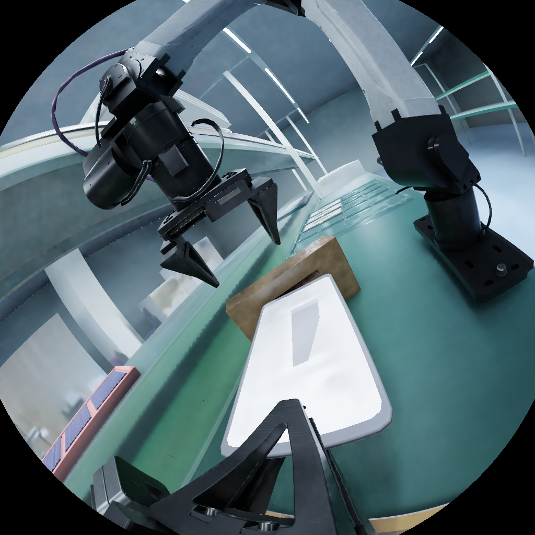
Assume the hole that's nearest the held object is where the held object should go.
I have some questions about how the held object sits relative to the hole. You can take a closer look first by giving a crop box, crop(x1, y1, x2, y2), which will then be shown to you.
crop(200, 200, 470, 470)
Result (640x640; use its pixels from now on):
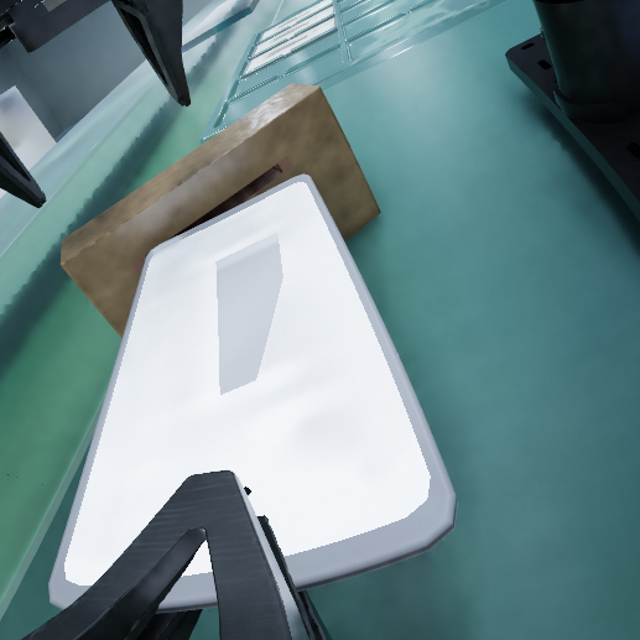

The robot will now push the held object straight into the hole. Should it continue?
Not yet. Swing the held object's rear end 16.1° to the right and 5.9° toward the top of the picture, pivoting on its leading end. Twist it 2.0° anticlockwise, as seen from its rear end. Move the held object 1 mm to the right and 8 mm toward the bottom of the picture. Then slide it straight in.
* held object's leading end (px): (227, 215)
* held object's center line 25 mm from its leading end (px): (228, 239)
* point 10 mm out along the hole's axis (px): (219, 220)
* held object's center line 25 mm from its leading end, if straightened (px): (245, 233)
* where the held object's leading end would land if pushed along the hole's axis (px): (212, 199)
